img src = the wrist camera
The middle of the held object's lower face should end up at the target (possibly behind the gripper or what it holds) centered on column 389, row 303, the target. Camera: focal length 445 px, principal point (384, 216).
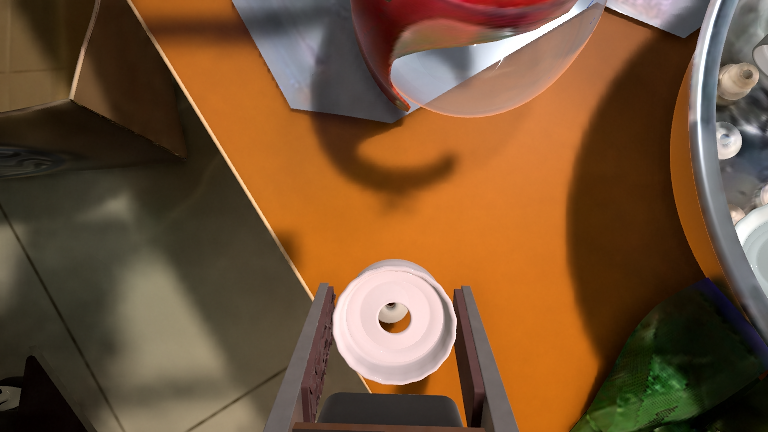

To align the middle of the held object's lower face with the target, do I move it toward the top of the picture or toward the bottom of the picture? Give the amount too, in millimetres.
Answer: 0.4 mm up
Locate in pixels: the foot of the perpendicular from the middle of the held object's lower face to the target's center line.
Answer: (389, 305)
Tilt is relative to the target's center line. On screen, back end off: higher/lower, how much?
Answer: Lower, 13°
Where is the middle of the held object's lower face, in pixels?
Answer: (394, 306)
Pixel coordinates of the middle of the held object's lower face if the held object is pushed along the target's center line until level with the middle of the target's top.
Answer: (394, 304)
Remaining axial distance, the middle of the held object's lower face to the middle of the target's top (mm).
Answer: Unclear from nearly end-on: about 0 to 21 mm. A look from the side would help.
